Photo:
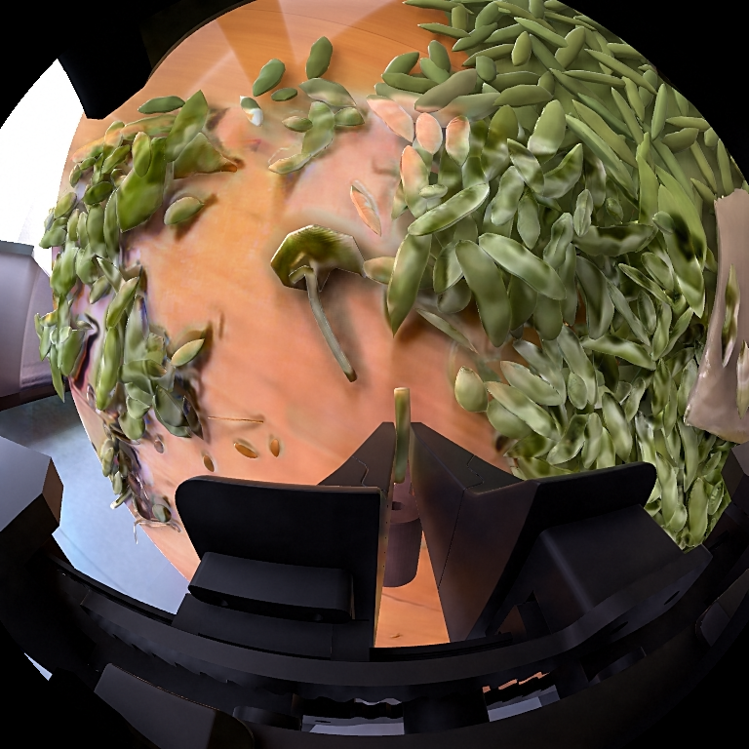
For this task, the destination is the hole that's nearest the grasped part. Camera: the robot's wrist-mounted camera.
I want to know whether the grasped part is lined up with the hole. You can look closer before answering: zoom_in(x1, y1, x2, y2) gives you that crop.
zoom_in(330, 400, 480, 550)
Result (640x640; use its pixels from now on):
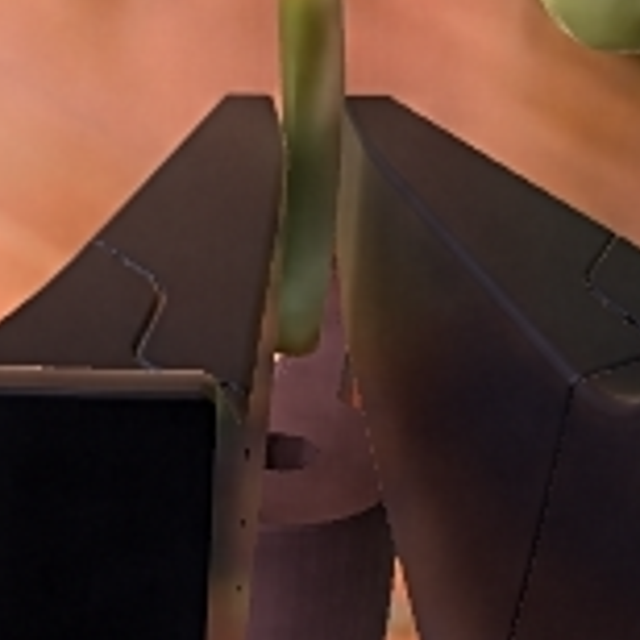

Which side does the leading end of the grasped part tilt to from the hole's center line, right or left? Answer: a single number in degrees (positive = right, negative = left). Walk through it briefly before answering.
Leading end at (291, 344)
30 mm back along its center line: (307, 9)
If it were straight, that would be at (312, 8)
The difference has a component of 4.2 px left
At about 12.57 px/mm, that's 4.2 / 12.57 = 0.3 mm
Its back end leans asin(0.3 / 30) = 1° that way, so its leading end points right
So: 1

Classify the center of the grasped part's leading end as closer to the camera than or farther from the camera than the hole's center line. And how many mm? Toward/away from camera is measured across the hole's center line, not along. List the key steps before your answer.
Leading end at (291, 344), hole at (279, 452)
Gap along the axis ≈ 8.4 mm
Pushed straight in, it lands at (285, 425)
Its miss has a component of 26.8 px farther from the camera
Scale that way ≈ 5.93 px/mm
Offset = 26.8 / 5.93 = 4.5 mm
So: 4.5 mm farther

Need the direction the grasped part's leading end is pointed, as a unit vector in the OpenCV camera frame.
[-0.02, 0.99, 0.16]

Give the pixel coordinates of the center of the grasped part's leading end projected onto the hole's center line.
(285, 368)

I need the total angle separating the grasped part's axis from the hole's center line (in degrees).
1
